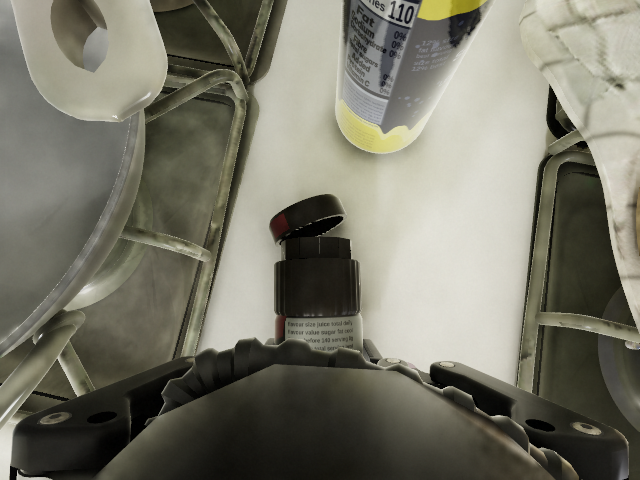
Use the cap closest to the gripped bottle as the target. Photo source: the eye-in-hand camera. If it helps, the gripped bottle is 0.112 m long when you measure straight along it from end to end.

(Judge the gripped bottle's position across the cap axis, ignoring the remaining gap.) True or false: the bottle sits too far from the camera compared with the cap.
False
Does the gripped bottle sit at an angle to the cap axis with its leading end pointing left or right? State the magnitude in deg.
21° right
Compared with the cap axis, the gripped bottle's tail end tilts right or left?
left
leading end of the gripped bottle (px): [316, 242]
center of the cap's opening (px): [311, 231]
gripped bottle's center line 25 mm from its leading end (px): [317, 292]
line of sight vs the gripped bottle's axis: 81°
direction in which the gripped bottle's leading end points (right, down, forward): [-0.02, -0.99, 0.15]
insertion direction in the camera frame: [-0.38, -0.91, 0.17]
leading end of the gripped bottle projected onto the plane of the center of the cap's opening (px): [310, 227]
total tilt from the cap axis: 21°
